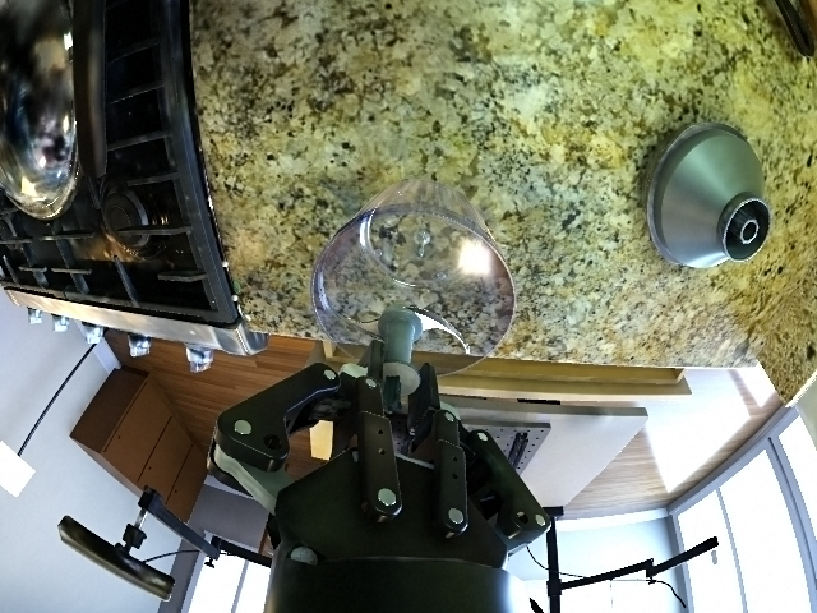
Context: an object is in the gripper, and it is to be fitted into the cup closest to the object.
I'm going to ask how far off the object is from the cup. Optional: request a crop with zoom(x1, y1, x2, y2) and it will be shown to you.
zoom(210, 50, 620, 460)
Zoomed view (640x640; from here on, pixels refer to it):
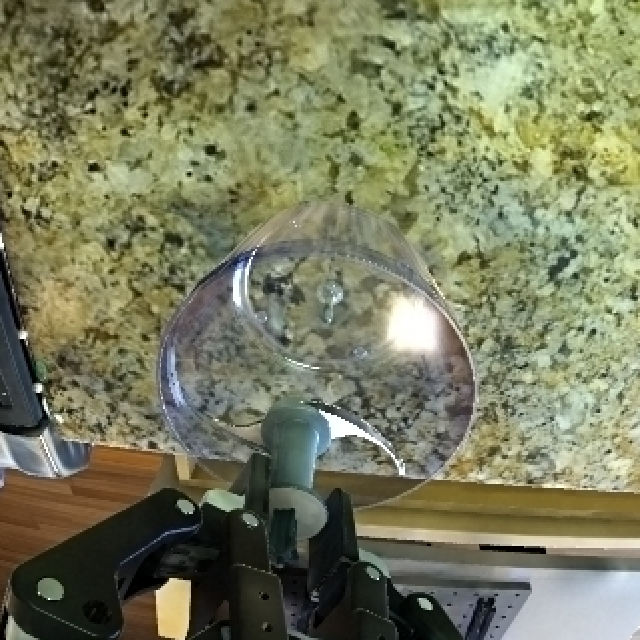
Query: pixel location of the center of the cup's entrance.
[313, 403]
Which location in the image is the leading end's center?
[297, 420]
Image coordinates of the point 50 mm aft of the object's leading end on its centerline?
[289, 503]
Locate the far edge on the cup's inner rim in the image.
[295, 504]
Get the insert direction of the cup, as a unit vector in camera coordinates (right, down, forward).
[0.10, -0.62, 0.78]
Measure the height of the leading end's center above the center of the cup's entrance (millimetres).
1.8 mm
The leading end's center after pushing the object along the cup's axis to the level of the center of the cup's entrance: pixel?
[297, 418]
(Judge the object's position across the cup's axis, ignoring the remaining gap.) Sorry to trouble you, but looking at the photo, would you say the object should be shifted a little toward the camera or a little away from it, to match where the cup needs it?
toward
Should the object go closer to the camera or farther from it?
Closer
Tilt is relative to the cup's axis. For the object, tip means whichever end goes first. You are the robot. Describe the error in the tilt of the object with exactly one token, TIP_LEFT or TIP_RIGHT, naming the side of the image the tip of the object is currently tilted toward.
TIP_LEFT
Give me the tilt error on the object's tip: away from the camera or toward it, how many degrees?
Away from the camera, 6°
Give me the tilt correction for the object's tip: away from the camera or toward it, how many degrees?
Toward the camera, 6°
